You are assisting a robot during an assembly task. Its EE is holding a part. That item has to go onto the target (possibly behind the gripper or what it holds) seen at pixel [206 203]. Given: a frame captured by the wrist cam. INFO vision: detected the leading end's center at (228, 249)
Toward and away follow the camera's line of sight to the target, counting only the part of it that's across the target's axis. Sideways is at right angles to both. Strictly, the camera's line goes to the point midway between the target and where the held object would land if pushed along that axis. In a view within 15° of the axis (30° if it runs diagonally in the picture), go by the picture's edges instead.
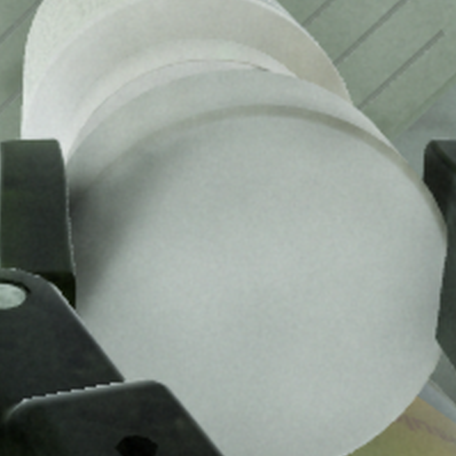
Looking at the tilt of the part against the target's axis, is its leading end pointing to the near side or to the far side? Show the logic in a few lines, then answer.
If it were straight, the part would be seen about 21° from end-on
It's seen about 25° from end-on
Its back end leans 25 - 21 = 4° to the far side, so its leading end points to the near side
=> near side
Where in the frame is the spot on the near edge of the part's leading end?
(162, 81)
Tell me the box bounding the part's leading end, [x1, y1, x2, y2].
[39, 68, 416, 418]
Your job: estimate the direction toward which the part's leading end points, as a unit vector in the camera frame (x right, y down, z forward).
[0.00, -0.26, 0.97]
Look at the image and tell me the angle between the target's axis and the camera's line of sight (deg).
19
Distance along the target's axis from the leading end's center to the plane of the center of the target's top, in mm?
18.8 mm
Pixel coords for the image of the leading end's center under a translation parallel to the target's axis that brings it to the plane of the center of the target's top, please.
(209, 202)
